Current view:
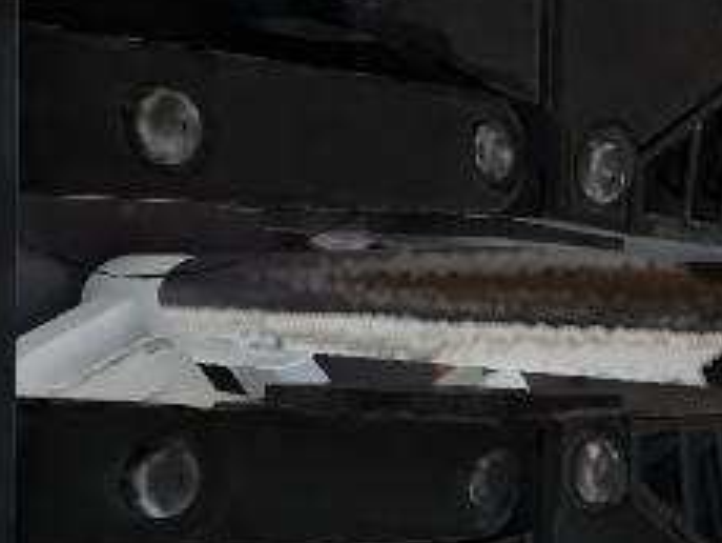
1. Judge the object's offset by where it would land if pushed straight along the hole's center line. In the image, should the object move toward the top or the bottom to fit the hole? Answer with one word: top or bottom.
bottom
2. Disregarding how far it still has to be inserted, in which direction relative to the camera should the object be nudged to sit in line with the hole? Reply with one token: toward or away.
away
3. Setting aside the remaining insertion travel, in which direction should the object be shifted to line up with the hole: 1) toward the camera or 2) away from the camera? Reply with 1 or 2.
2
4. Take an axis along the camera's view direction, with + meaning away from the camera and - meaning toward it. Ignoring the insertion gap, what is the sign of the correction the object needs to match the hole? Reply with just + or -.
+
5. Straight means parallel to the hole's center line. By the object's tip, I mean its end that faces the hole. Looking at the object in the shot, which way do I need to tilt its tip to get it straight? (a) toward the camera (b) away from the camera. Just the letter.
a
